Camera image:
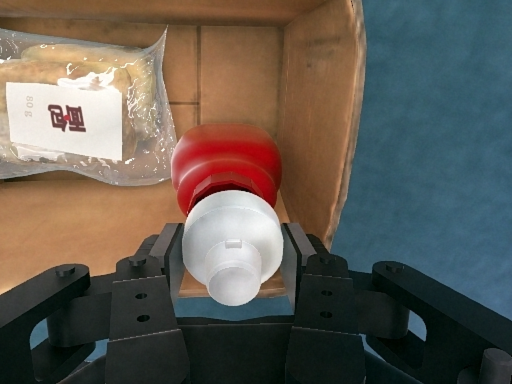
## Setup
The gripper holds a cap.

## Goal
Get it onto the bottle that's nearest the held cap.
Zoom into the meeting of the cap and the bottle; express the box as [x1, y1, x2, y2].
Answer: [130, 130, 330, 330]
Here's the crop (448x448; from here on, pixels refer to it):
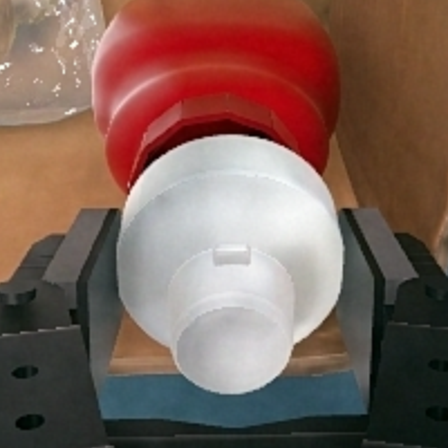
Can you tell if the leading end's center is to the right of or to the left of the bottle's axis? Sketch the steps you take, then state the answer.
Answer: Leading end at [230, 229], bottle at [218, 197]
Gap along the axis ≈ 4.1 mm
Pushed straight on, it lands at [230, 220]
Its miss has a component of 10.6 px to the right
Scale that way ≈ 5.06 px/mm
Offset = 10.6 / 5.06 = 2.1 mm
=> right
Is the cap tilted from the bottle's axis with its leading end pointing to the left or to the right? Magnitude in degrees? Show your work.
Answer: Leading end at [230, 229]
30 mm back along its center line: [231, 329]
If it were straight, that would be at [233, 310]
The difference has a component of 2.0 px to the left
At about 6.19 px/mm, that's 2.0 / 6.19 = 0.3 mm
Its tail end leans asin(0.3 / 30) = 1° that way, so its leading end points to the right
=> right, 1°
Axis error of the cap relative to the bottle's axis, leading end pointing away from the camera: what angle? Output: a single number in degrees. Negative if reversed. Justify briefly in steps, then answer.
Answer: If it were straight, the cap would be seen about 26° from end-on
It's seen about 33° from end-on
Its tail end leans 33 - 26 = 7° further from the camera, so its leading end points nearer to the camera
=> -7
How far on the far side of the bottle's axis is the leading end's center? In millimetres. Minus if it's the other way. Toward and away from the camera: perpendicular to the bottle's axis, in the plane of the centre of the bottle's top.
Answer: 4.9
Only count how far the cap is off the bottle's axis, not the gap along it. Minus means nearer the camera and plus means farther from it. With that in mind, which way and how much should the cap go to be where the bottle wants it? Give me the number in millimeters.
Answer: -4.9 mm
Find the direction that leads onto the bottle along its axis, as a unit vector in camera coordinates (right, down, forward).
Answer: [-0.07, -0.34, 0.94]
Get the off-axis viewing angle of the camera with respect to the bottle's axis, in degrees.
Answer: 24°
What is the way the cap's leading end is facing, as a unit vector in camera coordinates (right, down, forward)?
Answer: [-0.06, -0.45, 0.89]
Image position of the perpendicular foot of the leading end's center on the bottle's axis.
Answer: [218, 206]
